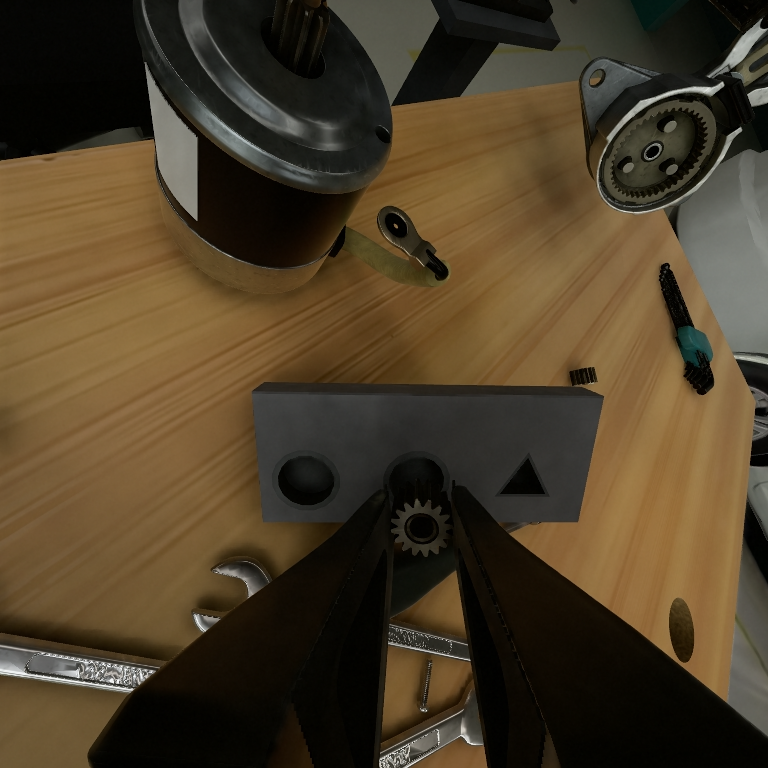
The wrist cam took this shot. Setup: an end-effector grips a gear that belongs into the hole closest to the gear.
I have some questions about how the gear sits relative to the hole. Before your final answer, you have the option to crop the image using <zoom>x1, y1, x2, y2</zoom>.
<zoom>360, 400, 510, 550</zoom>
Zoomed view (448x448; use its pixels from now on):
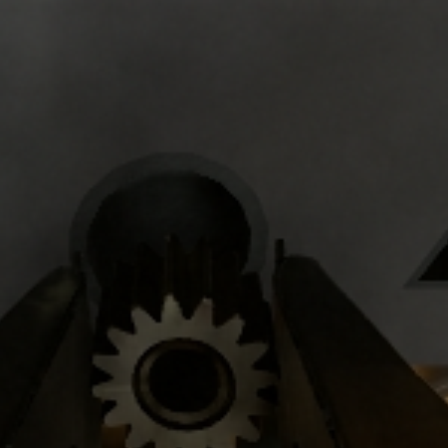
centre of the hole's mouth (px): (168, 244)
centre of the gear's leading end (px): (184, 311)
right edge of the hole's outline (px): (249, 226)
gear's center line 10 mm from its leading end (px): (183, 366)
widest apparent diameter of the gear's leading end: 171 px
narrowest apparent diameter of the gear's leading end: 152 px
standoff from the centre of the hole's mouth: 13.3 mm
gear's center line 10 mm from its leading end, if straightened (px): (198, 373)
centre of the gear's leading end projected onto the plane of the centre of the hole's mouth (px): (168, 244)
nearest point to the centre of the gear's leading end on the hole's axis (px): (184, 311)

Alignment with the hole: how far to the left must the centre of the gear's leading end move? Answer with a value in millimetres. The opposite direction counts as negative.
0.0

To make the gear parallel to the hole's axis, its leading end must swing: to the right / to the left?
left

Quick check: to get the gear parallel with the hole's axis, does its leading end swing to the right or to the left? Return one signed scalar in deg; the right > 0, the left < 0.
-7

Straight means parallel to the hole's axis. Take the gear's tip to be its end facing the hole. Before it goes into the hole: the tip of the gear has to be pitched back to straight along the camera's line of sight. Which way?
Toward the lens

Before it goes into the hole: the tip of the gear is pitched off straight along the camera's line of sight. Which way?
Away from the lens
